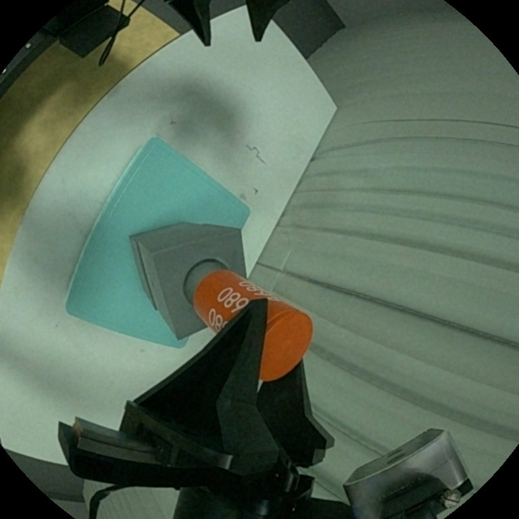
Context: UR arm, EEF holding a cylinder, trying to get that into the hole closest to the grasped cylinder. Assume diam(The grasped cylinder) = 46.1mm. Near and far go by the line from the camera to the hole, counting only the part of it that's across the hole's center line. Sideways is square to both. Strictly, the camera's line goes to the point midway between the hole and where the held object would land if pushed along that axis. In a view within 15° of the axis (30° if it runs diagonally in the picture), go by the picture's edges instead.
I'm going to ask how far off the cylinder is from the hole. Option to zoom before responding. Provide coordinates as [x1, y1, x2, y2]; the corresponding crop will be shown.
[130, 210, 310, 390]
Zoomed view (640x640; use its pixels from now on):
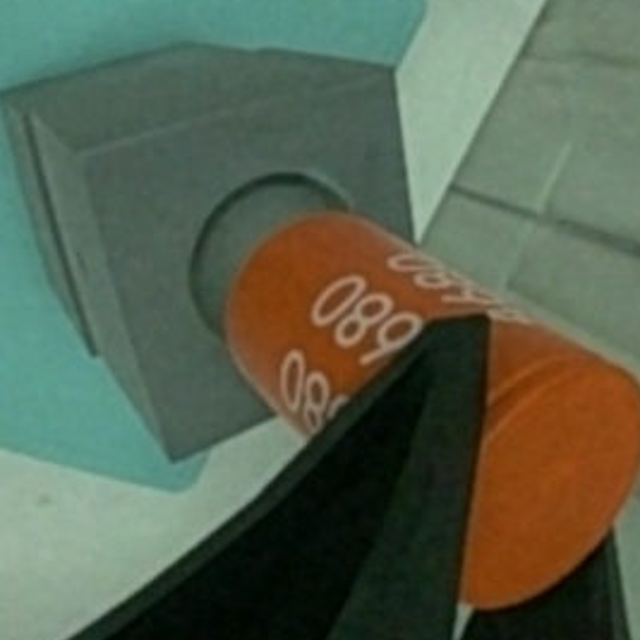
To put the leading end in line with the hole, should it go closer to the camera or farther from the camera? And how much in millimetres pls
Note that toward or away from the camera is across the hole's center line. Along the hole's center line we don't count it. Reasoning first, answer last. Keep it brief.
Leading end at [317, 307], hole at [279, 265]
Gap along the axis ≈ 32.3 mm
Pushed straight in, it lands at [257, 265]
Its miss has a component of 18.2 px closer to the camera
Scale that way ≈ 3.18 px/mm
Offset = 18.2 / 3.18 = 5.7 mm
So: Farther, 5.7 mm
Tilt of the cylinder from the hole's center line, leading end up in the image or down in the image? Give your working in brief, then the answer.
Leading end at [317, 307]
50 mm back along its center line: [444, 411]
If it were straight, that would be at [455, 397]
The difference has a component of 17.3 px down in the image
At about 5.43 px/mm, that's 17.3 / 5.43 = 3.2 mm
Its rear end leans asin(3.2 / 50) = 4° that way, so its leading end points up in the image
So: Up
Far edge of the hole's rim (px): [341, 307]
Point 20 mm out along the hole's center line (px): [315, 289]
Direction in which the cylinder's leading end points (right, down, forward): [-0.60, -0.25, 0.76]
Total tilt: 4 degrees
